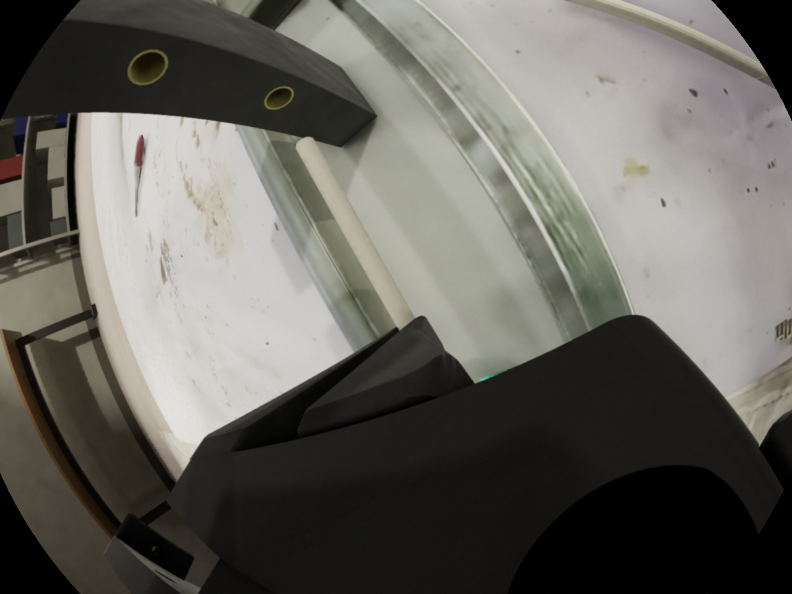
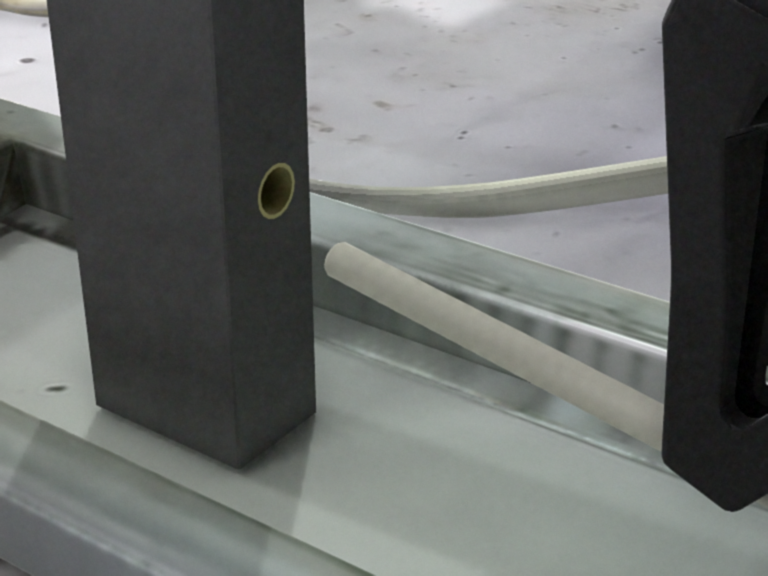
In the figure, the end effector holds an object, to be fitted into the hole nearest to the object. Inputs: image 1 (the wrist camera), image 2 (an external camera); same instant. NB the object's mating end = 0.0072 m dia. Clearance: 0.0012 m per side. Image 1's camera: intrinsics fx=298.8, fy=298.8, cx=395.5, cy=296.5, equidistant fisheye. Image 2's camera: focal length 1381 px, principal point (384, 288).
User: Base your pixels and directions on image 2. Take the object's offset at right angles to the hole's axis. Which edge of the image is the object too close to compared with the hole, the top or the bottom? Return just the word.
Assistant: bottom
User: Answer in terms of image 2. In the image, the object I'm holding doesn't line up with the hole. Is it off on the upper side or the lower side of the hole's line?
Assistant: lower
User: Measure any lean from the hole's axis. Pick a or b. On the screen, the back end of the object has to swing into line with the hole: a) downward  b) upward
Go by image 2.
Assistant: b
